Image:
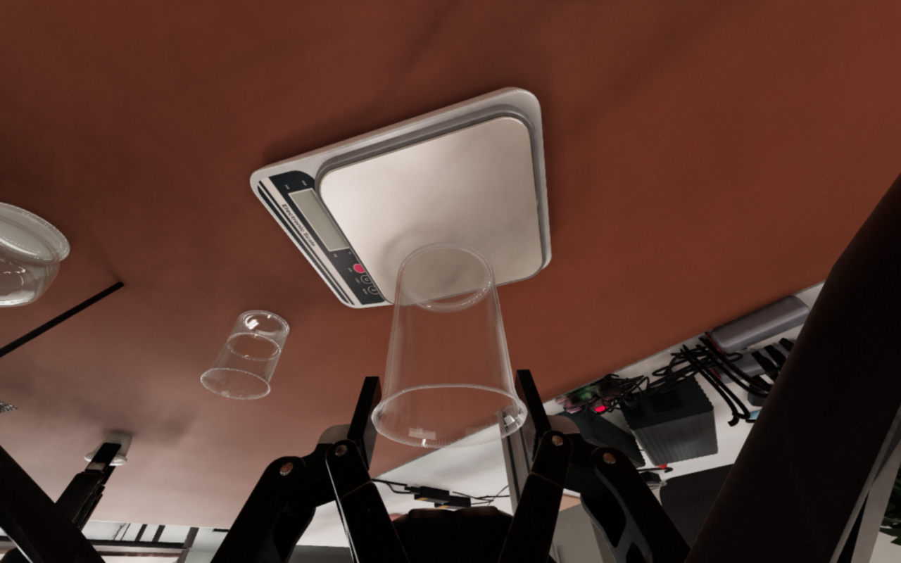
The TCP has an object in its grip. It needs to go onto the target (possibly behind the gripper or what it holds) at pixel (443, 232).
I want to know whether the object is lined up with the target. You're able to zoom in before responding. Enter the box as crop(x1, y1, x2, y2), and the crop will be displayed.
crop(110, 13, 660, 563)
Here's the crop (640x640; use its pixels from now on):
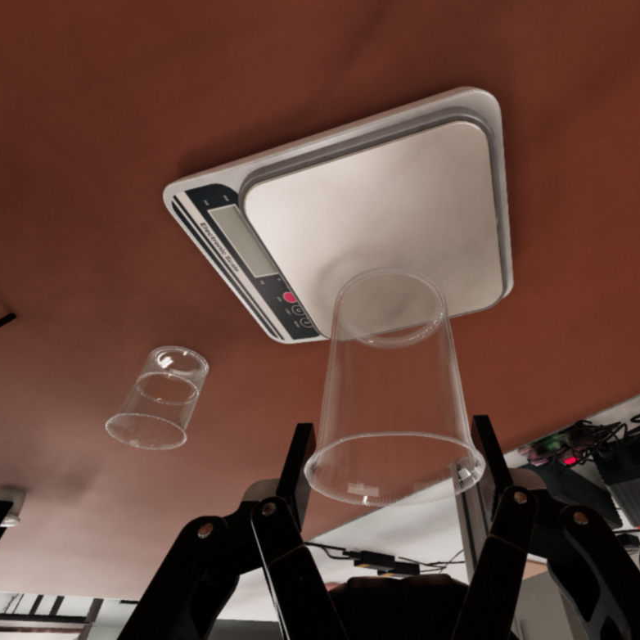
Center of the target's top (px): [388, 256]
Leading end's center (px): [390, 308]
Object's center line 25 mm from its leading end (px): [391, 339]
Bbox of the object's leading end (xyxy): [335, 264, 444, 343]
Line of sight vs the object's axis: 44 degrees
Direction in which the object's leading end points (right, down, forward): [-0.03, -0.71, 0.71]
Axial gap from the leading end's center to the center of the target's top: 30.1 mm
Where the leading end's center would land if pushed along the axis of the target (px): [388, 276]
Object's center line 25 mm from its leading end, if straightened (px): [392, 339]
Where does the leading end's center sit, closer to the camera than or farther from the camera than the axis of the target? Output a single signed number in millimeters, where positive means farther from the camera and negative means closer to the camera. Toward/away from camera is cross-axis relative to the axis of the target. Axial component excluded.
16.4
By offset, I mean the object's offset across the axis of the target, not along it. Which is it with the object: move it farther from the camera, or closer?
Move it closer to the camera, 16.4 mm.
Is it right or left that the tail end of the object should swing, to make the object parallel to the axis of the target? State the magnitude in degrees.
1 degree right
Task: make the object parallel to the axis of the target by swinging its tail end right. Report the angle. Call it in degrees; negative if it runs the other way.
1
